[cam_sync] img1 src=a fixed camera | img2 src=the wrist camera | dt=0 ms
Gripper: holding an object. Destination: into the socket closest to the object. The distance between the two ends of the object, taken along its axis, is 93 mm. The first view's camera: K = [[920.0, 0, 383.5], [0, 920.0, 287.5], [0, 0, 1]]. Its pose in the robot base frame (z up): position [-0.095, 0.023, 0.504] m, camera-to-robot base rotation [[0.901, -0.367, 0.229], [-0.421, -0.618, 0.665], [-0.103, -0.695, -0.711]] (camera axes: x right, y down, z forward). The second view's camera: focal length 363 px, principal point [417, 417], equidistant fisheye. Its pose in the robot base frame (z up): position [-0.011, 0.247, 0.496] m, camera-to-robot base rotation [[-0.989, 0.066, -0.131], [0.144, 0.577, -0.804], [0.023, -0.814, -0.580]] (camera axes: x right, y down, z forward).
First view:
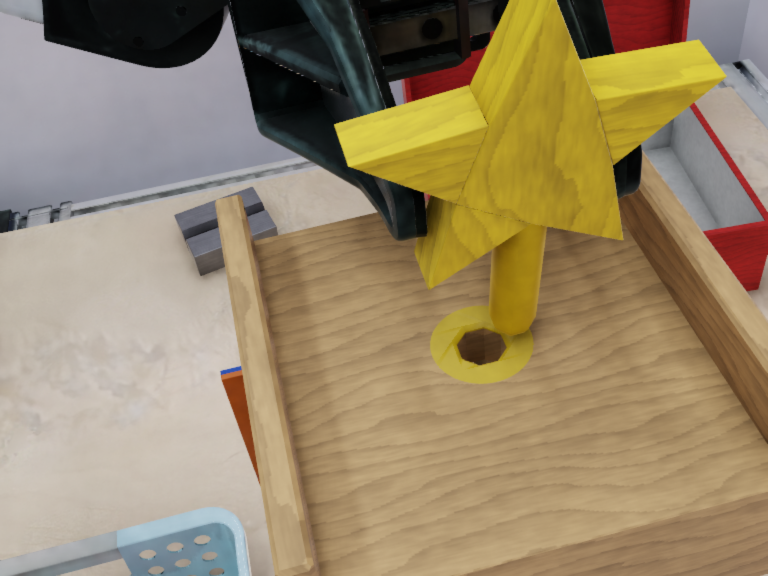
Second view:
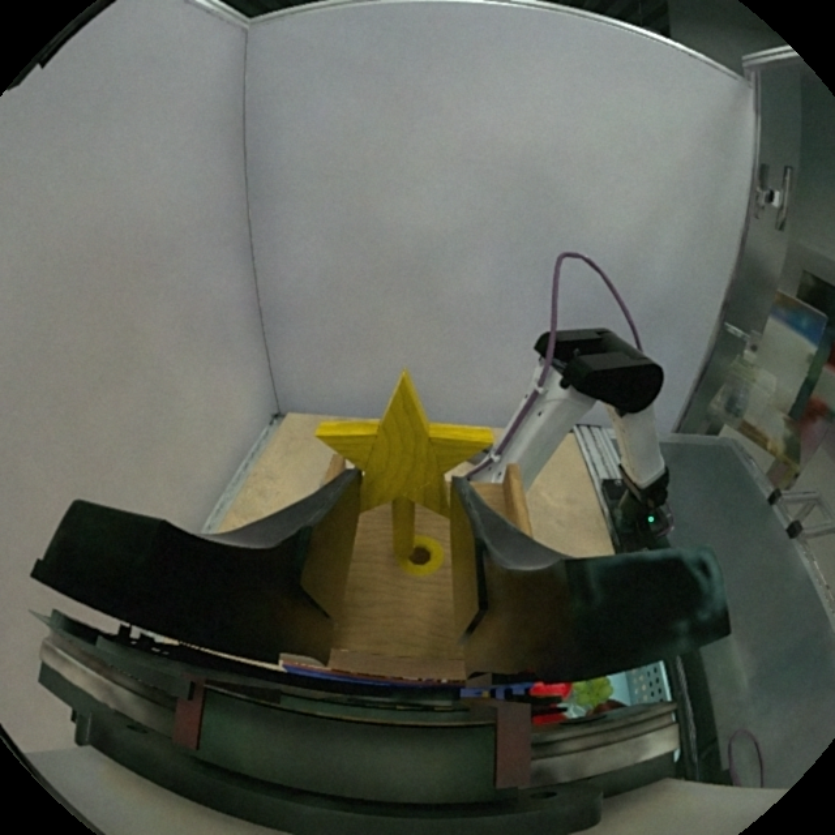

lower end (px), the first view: [511, 321]
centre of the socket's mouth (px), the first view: [481, 343]
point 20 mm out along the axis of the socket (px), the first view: [478, 283]
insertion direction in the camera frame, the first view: [0.10, 0.70, 0.71]
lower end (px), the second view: [403, 552]
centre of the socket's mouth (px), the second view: [419, 554]
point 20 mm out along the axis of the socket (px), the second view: [420, 531]
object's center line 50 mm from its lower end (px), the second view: [403, 470]
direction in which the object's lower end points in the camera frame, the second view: [-0.02, 0.89, 0.46]
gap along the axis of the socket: 3.4 mm
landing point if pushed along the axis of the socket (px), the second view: [403, 556]
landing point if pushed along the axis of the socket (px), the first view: [511, 331]

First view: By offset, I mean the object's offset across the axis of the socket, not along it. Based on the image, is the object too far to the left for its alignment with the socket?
No

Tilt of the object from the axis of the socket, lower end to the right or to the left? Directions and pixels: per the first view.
left

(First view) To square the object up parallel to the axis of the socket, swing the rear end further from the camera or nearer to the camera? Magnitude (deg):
further, 7.6°

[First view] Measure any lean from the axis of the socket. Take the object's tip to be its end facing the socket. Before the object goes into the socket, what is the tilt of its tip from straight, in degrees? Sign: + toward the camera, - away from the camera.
-7.6°

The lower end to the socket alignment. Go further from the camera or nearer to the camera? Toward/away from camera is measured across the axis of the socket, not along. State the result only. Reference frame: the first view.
nearer

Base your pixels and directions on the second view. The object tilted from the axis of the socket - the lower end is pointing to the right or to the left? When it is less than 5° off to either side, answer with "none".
none
